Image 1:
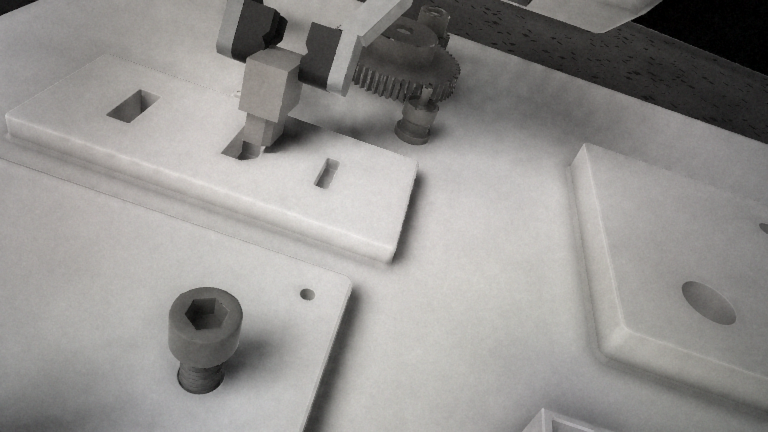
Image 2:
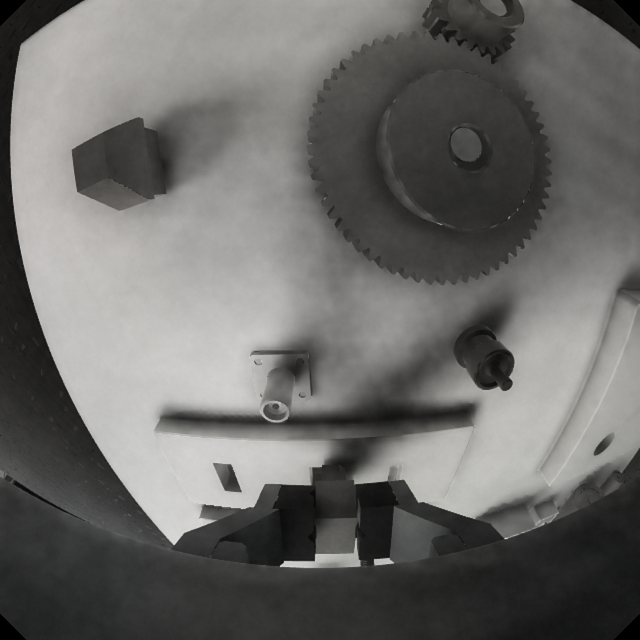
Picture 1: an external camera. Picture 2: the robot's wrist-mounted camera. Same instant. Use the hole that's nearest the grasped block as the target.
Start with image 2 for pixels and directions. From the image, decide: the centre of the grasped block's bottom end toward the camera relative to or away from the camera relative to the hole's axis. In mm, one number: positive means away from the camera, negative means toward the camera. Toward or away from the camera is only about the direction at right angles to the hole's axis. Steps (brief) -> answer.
Image 2: leading end at [333, 480], hole at [323, 481]
Image 1: leading end at [264, 135], hole at [247, 143]
Let g be the gap along the axis, d the offset away from image 2's camera, and s the offset to the right in image 2
s ≈ 3.6 mm
In image 2 it looks -0.4 mm out along the axis: 0.82 g + 0.57 d - 0.01 s = -0.4
In image 1 it looks 3.4 mm out along the axis: 0.83 g - 0.54 d - 0.17 s = 3.4
Solving: g = 2.3 mm, d = -3.9 mm
Answer: -3.9
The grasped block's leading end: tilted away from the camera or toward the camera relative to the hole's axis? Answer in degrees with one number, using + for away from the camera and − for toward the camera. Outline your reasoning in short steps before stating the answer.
Leading end at [333, 480]
20 mm back along its center line: [334, 523]
If it were straight, that would be at [335, 528]
The difference has a component of 4.2 px toward the camera
At about 1.29 px/mm, that's 4.2 / 1.29 = 3.3 mm
Its tail end leans asin(3.3 / 20) = 9° that way, so its leading end points away from the camera
Answer: 9
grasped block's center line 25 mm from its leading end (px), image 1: [279, 60]
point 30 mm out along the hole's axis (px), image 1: [259, 56]
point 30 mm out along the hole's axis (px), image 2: [324, 553]
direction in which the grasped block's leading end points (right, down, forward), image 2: [0.01, -0.26, 0.97]
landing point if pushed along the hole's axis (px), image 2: [333, 475]
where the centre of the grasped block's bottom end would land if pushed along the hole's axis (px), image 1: [263, 141]
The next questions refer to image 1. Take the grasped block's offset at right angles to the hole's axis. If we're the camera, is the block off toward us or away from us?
away from us
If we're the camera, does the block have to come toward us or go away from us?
toward us
